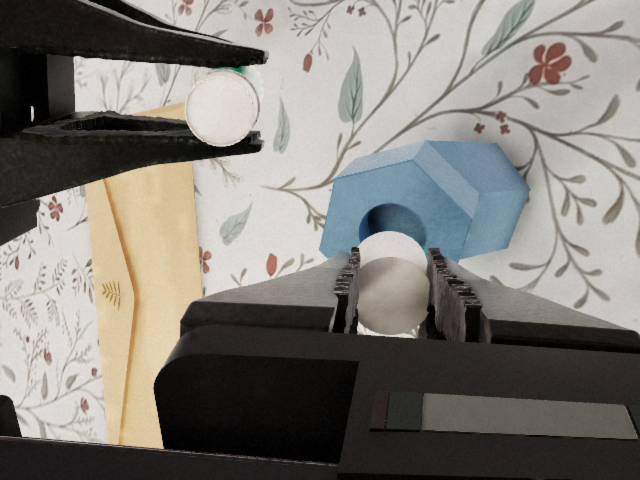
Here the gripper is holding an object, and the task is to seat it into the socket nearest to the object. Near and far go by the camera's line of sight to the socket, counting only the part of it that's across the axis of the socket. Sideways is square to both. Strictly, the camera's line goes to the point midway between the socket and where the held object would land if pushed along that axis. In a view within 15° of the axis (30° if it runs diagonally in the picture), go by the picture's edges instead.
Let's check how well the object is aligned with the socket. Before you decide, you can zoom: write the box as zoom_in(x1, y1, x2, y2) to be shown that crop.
zoom_in(280, 160, 450, 330)
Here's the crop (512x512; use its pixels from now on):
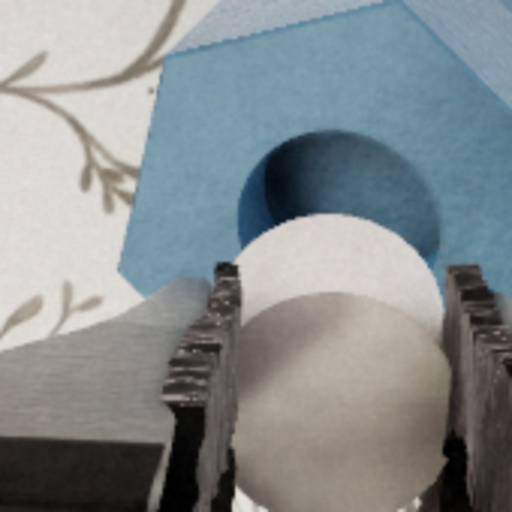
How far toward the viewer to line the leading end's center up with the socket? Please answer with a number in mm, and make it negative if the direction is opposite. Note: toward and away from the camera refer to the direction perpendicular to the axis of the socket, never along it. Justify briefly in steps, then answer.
Leading end at (328, 323), socket at (337, 228)
Gap along the axis ≈ 28.3 mm
Pushed straight in, it lands at (384, 214)
Its miss has a component of 34.9 px toward the viewer
Scale that way ≈ 9.3 px/mm
Offset = 34.9 / 9.3 = 3.8 mm
=> -3.8
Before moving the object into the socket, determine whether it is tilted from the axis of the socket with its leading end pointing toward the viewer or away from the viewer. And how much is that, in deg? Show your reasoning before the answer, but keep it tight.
Leading end at (328, 323)
20 mm back along its center line: (331, 410)
If it were straight, that would be at (278, 422)
The difference has a component of 32.7 px toward the viewer
At about 11.43 px/mm, that's 32.7 / 11.43 = 2.9 mm
Its rear end leans asin(2.9 / 20) = 8° that way, so its leading end points away from the viewer
=> 8° away
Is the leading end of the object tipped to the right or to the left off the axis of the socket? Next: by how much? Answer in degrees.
9° left
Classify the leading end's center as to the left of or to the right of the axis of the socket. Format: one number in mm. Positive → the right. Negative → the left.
3.5
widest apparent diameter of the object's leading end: 229 px
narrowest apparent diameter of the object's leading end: 214 px
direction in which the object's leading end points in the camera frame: [0.09, -0.30, 0.95]
